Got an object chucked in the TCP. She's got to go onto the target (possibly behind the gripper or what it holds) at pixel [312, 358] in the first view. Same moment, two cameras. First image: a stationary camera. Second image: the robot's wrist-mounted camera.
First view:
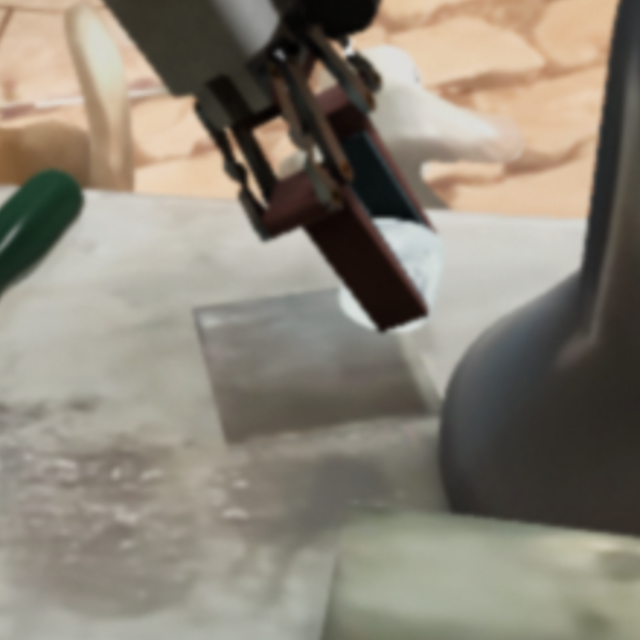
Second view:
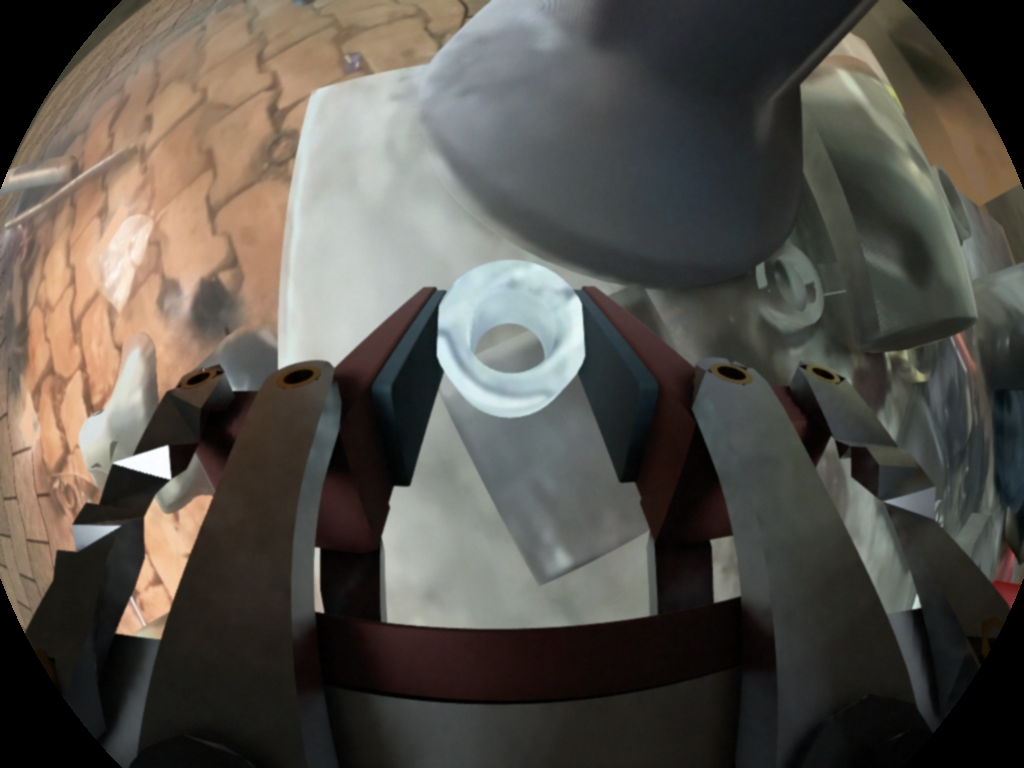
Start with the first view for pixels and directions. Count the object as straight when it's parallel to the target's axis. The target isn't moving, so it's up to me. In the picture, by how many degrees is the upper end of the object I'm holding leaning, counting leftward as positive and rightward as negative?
-4°

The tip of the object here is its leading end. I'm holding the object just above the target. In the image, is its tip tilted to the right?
No

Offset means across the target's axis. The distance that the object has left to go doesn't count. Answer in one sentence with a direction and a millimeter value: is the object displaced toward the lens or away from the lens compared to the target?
It is displaced 26.8 mm away from the lens.

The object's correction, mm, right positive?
-27.8 mm

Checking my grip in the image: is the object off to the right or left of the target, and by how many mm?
Right, 27.8 mm
